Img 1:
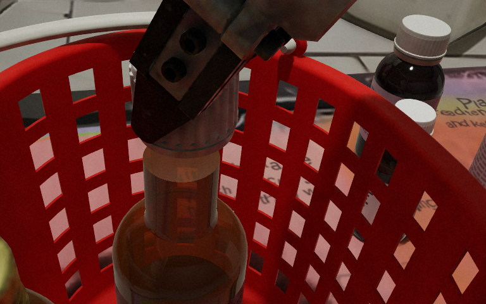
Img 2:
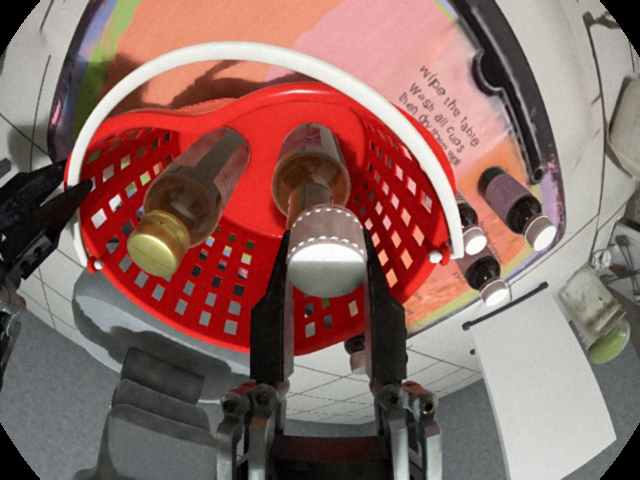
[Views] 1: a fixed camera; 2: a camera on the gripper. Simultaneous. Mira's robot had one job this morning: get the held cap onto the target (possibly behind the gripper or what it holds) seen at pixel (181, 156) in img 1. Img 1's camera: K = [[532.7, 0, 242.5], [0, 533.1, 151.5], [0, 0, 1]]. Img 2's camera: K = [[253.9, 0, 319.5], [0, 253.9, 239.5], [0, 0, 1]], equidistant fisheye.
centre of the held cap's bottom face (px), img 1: [186, 126]
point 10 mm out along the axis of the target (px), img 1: [182, 130]
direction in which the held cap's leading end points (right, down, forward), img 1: [-0.05, 0.74, 0.67]
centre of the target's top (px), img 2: [311, 231]
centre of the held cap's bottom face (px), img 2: [327, 232]
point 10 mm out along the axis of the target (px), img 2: [311, 244]
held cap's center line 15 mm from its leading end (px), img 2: [327, 255]
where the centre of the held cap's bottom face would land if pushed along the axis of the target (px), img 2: [326, 224]
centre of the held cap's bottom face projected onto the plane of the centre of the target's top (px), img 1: [186, 140]
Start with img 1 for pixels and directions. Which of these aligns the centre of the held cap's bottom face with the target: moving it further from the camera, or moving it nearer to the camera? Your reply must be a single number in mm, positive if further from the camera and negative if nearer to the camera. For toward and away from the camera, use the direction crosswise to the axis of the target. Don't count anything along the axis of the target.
-8
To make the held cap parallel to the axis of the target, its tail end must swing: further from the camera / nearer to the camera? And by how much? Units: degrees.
3° further
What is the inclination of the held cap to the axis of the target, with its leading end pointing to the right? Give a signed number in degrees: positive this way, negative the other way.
2
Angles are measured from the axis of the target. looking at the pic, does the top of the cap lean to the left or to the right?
left
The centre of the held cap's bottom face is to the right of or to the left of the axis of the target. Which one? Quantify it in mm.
1 mm right
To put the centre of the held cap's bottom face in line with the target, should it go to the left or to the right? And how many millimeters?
1 mm left
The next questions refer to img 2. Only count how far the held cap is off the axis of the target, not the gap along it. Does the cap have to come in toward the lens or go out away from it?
out
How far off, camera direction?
3 mm too close to the camera.
